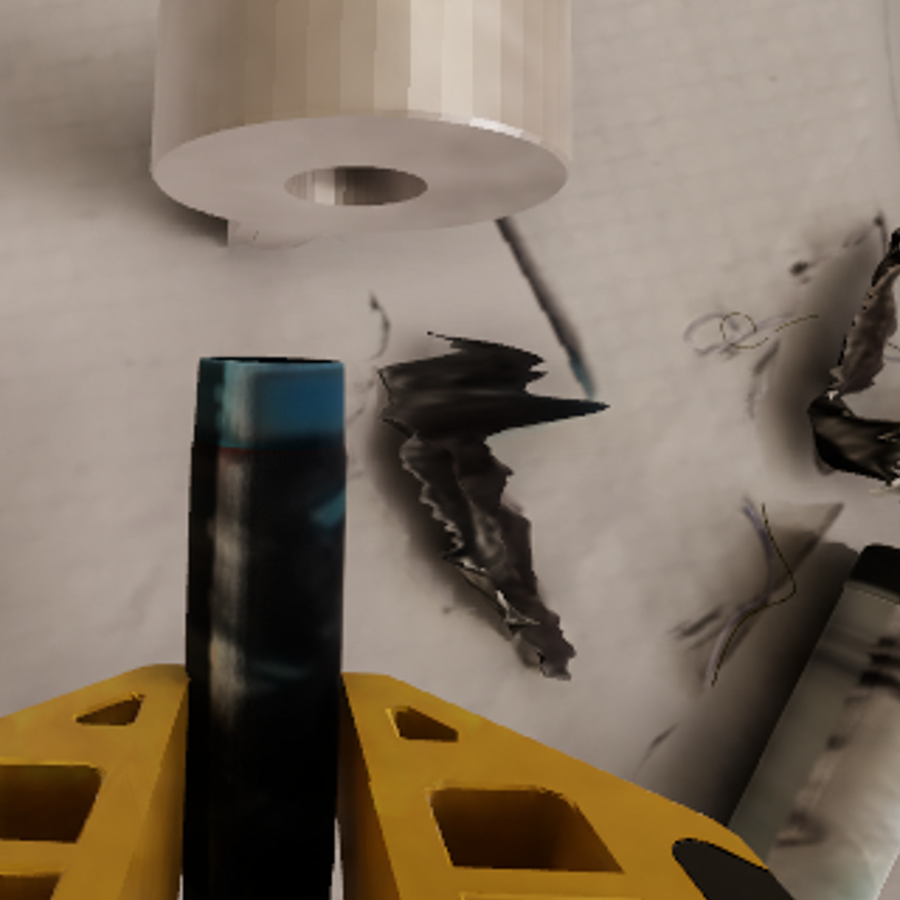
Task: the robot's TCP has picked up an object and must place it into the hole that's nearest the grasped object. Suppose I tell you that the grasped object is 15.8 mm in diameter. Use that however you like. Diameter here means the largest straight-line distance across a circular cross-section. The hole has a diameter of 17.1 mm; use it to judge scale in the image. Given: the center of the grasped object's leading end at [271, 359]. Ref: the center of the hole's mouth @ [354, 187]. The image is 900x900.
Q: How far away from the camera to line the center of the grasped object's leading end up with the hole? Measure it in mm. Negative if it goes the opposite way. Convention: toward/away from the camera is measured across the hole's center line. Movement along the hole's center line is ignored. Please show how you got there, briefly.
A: Leading end at [271, 359], hole at [354, 187]
Gap along the axis ≈ 22.2 mm
Pushed straight in, it lands at [279, 146]
Its miss has a component of 39.9 px nearer to the camera
Scale that way ≈ 2.67 px/mm
Offset = 39.9 / 2.67 = 14.9 mm
Answer: +14.9
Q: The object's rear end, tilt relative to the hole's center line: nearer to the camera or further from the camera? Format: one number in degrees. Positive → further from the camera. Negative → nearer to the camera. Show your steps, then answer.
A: Leading end at [271, 359]
50 mm back along its center line: [257, 852]
If it were straight, that would be at [253, 888]
The difference has a component of 32.1 px further from the camera
At about 5.18 px/mm, that's 32.1 / 5.18 = 6.2 mm
Its rear end leans asin(6.2 / 50) = 7° that way, so its leading end points nearer to the camera
Answer: +7
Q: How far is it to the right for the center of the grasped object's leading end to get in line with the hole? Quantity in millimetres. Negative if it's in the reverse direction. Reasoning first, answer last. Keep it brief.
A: Leading end at [271, 359], hole at [354, 187]
Gap along the axis ≈ 22.2 mm
Pushed straight in, it lands at [279, 146]
Its miss has a component of 76.3 px to the left
Scale that way ≈ 8.97 px/mm
Offset = 76.3 / 8.97 = 8.5 mm
Answer: +8.5
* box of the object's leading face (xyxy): [198, 356, 345, 364]
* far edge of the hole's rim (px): [351, 206]
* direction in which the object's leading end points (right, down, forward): [0.03, -1.00, -0.01]
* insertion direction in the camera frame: [0.04, -0.99, 0.11]
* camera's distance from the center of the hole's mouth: 10.6 cm
